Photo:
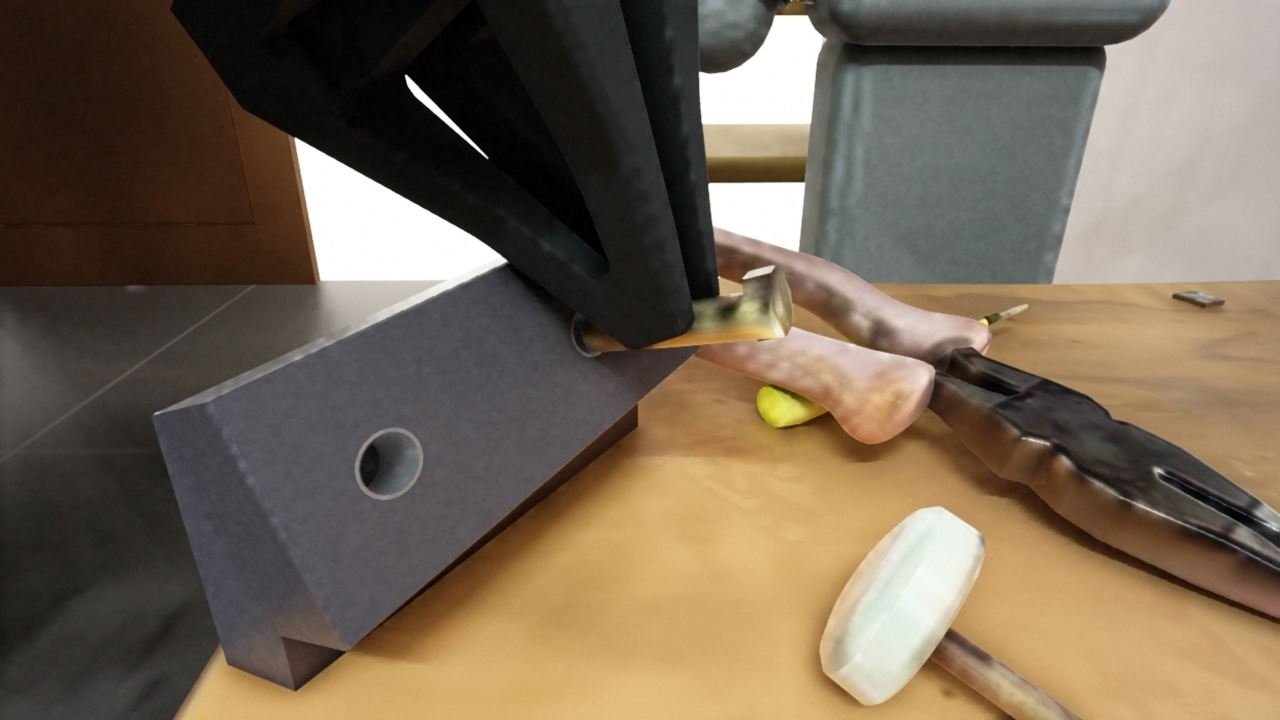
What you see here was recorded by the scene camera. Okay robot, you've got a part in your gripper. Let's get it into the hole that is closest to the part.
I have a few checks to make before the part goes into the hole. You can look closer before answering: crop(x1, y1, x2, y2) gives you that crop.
crop(510, 220, 740, 450)
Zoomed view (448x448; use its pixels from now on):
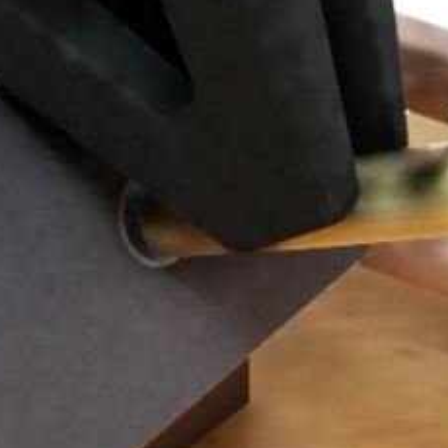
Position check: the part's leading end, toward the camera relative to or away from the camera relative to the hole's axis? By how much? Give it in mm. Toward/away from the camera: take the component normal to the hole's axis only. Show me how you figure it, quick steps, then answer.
Leading end at (160, 218), hole at (157, 217)
Gap along the axis ≈ 1.0 mm
Pushed straight in, it lands at (153, 220)
Its miss has a component of 4.4 px toward the camera
Scale that way ≈ 6.75 px/mm
Offset = 4.4 / 6.75 = 0.7 mm
Answer: 0.7 mm toward
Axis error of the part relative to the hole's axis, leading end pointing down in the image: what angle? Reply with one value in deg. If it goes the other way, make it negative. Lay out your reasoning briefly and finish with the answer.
Leading end at (160, 218)
30 mm back along its center line: (423, 190)
If it were straight, that would be at (415, 164)
The difference has a component of 27.0 px down in the image
At about 11.64 px/mm, that's 27.0 / 11.64 = 2.3 mm
Its tail end leans asin(2.3 / 30) = 4° that way, so its leading end points up in the image
Answer: -4
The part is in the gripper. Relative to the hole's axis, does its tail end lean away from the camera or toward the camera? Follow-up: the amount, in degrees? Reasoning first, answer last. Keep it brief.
If it were straight, the part would be seen about 48° from end-on
It's seen about 49° from end-on
Its tail end leans 49 - 48 = 1° away from the camera, so its leading end points toward the camera
Answer: 1° away
